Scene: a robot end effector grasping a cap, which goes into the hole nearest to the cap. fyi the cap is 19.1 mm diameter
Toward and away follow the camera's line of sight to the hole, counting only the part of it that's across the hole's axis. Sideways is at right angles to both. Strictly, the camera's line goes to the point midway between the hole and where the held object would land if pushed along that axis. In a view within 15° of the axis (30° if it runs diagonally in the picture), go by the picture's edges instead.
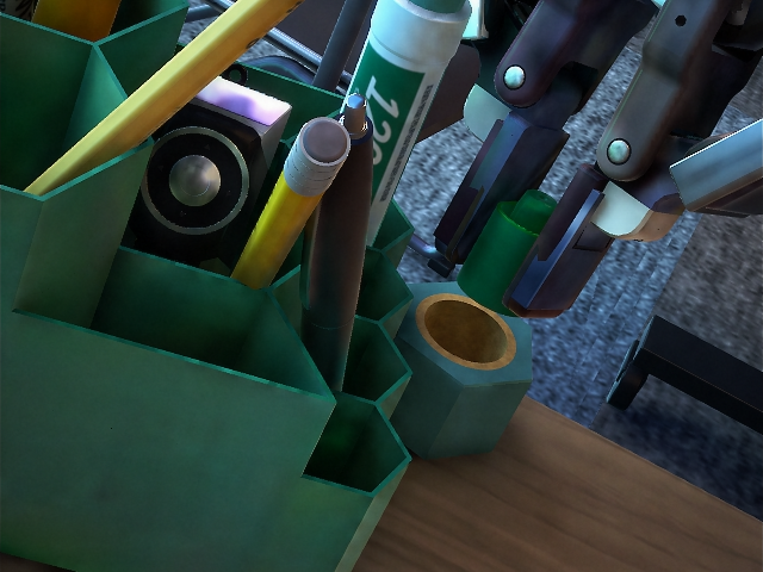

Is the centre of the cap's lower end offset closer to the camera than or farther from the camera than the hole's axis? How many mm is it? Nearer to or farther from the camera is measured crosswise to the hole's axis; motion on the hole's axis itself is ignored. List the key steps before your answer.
Leading end at [493, 294], hole at [466, 330]
Gap along the axis ≈ 11.4 mm
Pushed straight in, it lands at [474, 329]
Its miss has a component of 5.1 px farther from the camera
Scale that way ≈ 2.49 px/mm
Offset = 5.1 / 2.49 = 2.0 mm
Answer: farther, 2.0 mm

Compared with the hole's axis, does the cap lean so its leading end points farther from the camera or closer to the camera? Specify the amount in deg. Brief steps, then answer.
Leading end at [493, 294]
20 mm back along its center line: [530, 222]
If it were straight, that would be at [527, 230]
The difference has a component of 10.7 px farther from the camera
At about 2.34 px/mm, that's 10.7 / 2.34 = 4.6 mm
Its tail end leans asin(4.6 / 20) = 13° that way, so its leading end points closer to the camera
Answer: closer, 13°

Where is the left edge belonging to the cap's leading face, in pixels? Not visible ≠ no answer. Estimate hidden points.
[456, 276]

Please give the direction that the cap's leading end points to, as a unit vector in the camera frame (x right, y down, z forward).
[-0.40, 0.83, 0.39]
